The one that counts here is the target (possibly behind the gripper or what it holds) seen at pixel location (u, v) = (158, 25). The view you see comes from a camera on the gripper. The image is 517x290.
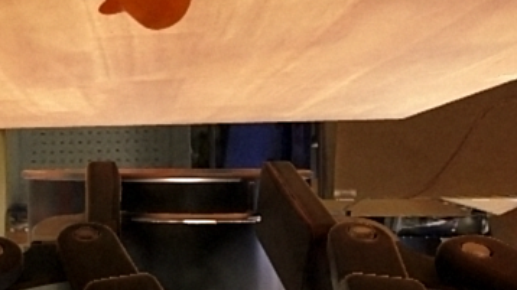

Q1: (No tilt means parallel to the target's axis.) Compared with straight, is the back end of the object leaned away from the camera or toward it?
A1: Away from the camera
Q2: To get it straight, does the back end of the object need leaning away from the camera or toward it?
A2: Toward the camera
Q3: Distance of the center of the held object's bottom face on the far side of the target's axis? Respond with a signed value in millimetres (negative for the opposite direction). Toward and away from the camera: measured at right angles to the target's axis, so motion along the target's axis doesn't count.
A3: 1.5
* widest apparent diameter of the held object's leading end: 292 px
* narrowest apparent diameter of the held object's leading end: 5 px
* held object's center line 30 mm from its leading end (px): (162, 258)
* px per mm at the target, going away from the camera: 0.8
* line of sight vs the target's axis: 74 degrees
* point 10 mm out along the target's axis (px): (158, 53)
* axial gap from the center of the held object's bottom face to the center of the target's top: 49.6 mm
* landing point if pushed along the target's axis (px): (158, 26)
